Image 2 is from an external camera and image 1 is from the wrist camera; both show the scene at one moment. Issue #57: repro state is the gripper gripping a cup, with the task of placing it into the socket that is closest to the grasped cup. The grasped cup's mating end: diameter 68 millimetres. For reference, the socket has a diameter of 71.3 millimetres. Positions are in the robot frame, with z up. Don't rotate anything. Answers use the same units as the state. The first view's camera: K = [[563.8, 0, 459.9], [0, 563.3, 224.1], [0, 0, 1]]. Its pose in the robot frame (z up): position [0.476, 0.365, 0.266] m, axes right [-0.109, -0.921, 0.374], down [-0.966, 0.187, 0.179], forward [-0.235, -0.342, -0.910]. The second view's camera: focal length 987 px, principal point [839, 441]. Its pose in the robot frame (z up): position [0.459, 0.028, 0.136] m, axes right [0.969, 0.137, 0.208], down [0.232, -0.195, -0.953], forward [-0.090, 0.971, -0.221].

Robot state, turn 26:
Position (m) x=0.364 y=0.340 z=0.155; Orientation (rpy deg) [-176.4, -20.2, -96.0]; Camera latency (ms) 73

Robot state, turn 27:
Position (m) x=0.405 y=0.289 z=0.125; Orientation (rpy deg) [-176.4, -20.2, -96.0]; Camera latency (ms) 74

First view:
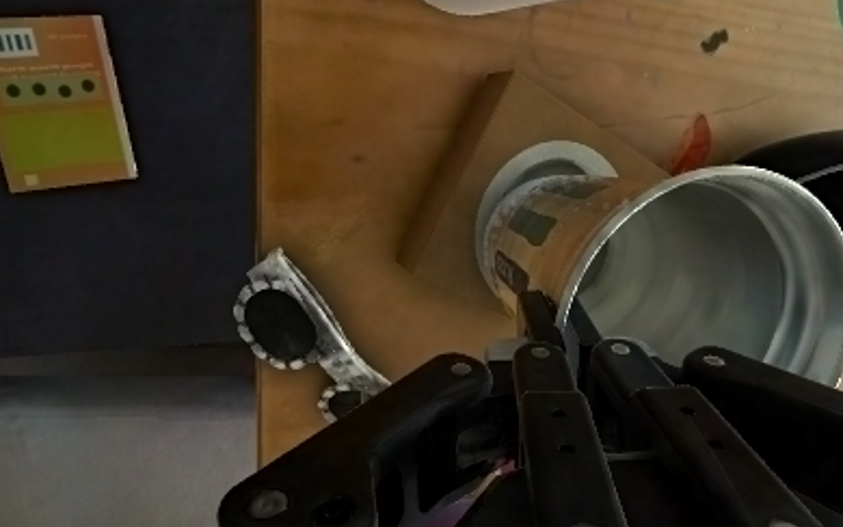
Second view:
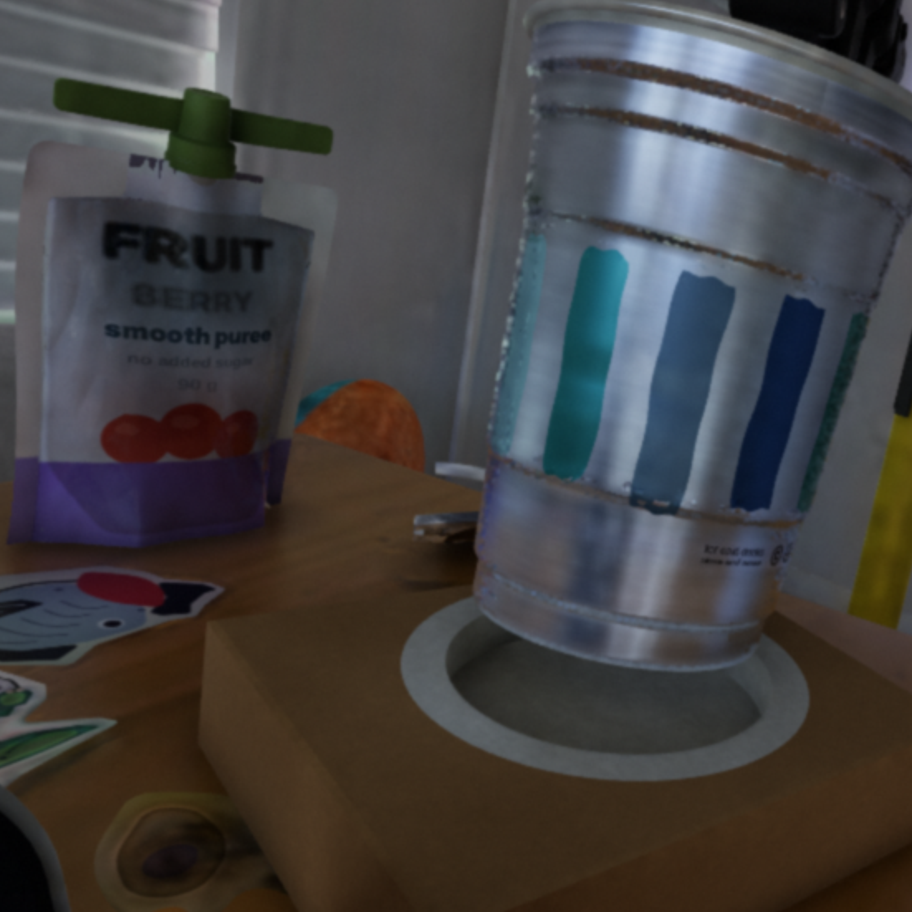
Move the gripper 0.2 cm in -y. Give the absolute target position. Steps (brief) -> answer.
Now at x=0.405 y=0.289 z=0.125
Move by x=0.000 y=-0.002 z=0.000
x: 0.405 + 0.000 = 0.405
y: 0.289 - 0.002 = 0.287
z: 0.125 + 0.000 = 0.125
Answer: x=0.405 y=0.287 z=0.125
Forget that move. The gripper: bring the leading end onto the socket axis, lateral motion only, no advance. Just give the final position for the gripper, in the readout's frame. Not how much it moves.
x=0.409 y=0.280 z=0.125
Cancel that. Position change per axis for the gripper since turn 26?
x=0.041 y=-0.051 z=-0.030
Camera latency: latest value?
74 ms
